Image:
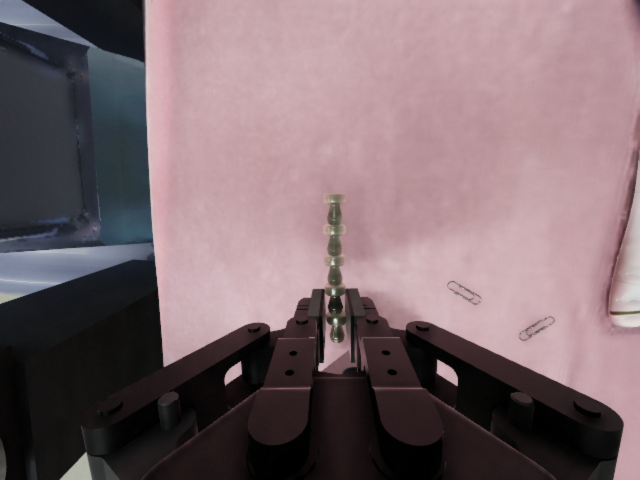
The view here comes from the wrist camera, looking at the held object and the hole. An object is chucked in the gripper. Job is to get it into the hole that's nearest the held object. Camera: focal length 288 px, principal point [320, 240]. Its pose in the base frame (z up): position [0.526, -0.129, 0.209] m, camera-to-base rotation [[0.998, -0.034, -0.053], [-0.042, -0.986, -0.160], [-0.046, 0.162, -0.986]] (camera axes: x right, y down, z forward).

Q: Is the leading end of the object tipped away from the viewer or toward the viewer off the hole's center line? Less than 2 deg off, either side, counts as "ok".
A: ok
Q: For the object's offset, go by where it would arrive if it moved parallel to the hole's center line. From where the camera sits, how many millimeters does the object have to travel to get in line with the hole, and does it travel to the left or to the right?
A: 9.1 mm, to the right
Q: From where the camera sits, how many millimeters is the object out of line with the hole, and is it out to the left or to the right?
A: 9.1 mm, to the left
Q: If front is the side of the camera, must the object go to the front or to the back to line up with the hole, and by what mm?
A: To the back, 2.0 mm.
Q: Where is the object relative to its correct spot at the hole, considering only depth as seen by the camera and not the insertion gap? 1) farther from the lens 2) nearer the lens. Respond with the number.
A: 2
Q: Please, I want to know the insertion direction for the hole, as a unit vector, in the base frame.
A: [0.00, -1.00, 0.00]
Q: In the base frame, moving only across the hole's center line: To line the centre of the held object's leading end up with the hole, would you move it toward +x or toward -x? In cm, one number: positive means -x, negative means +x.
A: -0.92
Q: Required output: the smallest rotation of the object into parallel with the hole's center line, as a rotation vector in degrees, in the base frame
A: [0, 0, 1]
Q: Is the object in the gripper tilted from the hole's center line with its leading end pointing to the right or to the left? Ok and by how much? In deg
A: left, 0.9 deg
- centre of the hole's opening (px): [354, 374]
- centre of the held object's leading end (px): [337, 340]
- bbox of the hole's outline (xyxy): [342, 367, 366, 381]
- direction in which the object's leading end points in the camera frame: [0.03, 0.99, 0.16]
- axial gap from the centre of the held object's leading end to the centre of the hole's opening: 2.17 cm
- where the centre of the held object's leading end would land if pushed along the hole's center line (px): [338, 376]
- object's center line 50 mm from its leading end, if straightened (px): [334, 252]
